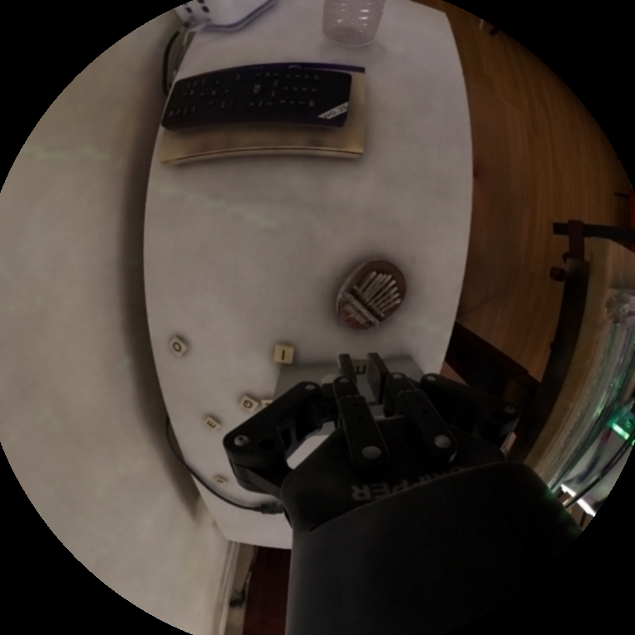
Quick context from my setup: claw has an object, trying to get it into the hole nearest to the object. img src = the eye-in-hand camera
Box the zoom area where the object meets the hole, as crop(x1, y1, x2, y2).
crop(310, 350, 410, 450)
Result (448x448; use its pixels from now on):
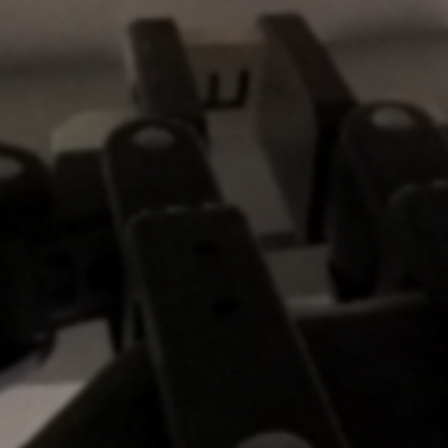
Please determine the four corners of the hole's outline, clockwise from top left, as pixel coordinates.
(211, 239), (318, 227), (325, 244), (215, 257)
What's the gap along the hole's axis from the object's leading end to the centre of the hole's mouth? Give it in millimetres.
24.5 mm
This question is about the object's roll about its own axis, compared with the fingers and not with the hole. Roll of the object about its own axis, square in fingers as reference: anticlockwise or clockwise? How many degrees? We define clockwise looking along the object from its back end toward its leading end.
0.4 deg clockwise
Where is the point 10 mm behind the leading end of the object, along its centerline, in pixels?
(211, 82)
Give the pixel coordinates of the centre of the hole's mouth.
(268, 242)
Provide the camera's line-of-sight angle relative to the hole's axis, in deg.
51.5
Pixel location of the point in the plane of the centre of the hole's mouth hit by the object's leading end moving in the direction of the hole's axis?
(205, 241)
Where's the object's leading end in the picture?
(206, 128)
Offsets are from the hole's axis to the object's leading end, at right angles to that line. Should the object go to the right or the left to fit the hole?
It should go to the right.
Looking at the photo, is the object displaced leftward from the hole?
Yes
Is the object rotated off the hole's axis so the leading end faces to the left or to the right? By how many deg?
4.3 deg left
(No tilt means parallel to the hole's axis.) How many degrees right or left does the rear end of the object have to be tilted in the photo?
4.3° left.
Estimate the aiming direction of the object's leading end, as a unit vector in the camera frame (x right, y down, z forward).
[0.02, 0.90, 0.44]
